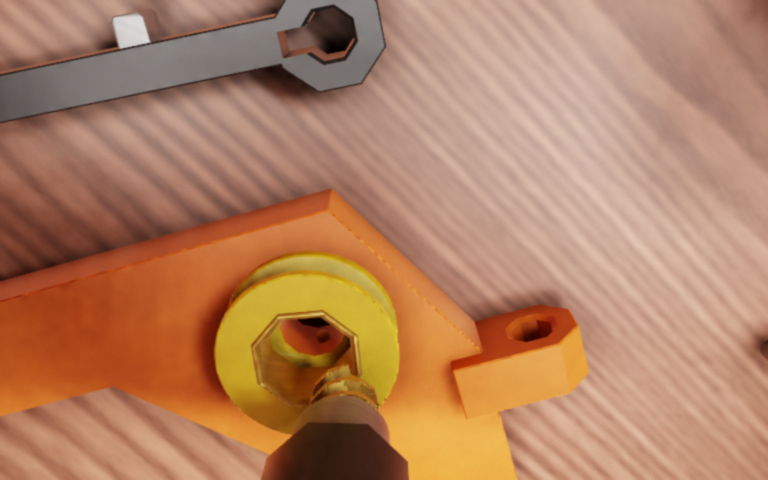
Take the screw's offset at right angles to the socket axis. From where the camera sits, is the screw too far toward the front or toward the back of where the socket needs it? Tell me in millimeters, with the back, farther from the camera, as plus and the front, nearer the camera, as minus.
+4.7 mm
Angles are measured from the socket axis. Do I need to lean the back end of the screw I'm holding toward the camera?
No.
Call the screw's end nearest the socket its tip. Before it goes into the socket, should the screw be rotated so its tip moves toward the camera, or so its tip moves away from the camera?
It should be rotated so its tip moves toward the camera.
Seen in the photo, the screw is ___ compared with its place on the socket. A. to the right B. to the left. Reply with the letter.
A
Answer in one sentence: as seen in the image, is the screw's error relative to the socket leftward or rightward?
Its error is rightward.
